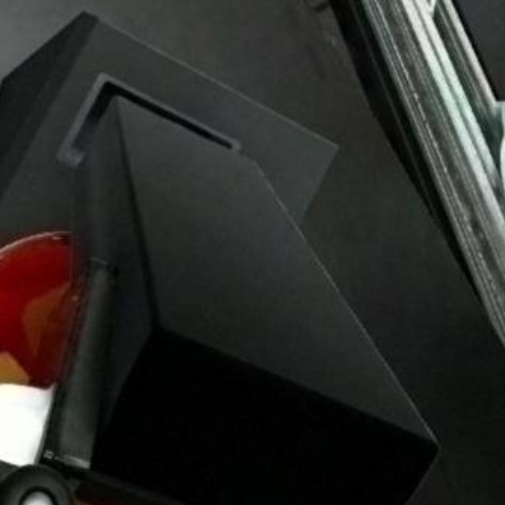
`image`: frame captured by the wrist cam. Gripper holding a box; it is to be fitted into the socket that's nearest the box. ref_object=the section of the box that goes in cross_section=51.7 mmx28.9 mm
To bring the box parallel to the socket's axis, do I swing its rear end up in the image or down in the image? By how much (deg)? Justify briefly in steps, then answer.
Leading end at (165, 167)
50 mm back along its center line: (187, 238)
If it were straight, that would be at (210, 217)
The difference has a component of 18.7 px down in the image
At about 3.84 px/mm, that's 18.7 / 3.84 = 4.9 mm
Its rear end leans asin(4.9 / 50) = 6° that way, so its leading end points up in the image
Final answer: Up, 6 degrees

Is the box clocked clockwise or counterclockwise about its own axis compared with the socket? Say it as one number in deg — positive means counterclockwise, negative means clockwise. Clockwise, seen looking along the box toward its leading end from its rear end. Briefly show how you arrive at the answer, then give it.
Across its leading end, its midline runs from (92, 133) to (235, 199)
Matched to the socket, that would run from (93, 131) to (234, 201)
So it's rolled about 1° counterclockwise
Final answer: 1

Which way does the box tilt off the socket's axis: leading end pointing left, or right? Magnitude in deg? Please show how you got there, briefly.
Leading end at (165, 167)
50 mm back along its center line: (187, 238)
If it were straight, that would be at (210, 217)
The difference has a component of 22.5 px left
At about 3.84 px/mm, that's 22.5 / 3.84 = 5.9 mm
Its rear end leans asin(5.9 / 50) = 7° that way, so its leading end points right
Final answer: Right, 7 degrees
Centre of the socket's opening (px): (151, 150)
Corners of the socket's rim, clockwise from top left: (105, 79), (233, 144), (194, 218), (64, 157)
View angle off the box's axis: 22 degrees
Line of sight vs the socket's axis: 18 degrees
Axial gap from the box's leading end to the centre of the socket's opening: 24.7 mm
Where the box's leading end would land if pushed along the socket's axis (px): (149, 148)
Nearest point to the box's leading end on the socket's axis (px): (167, 169)
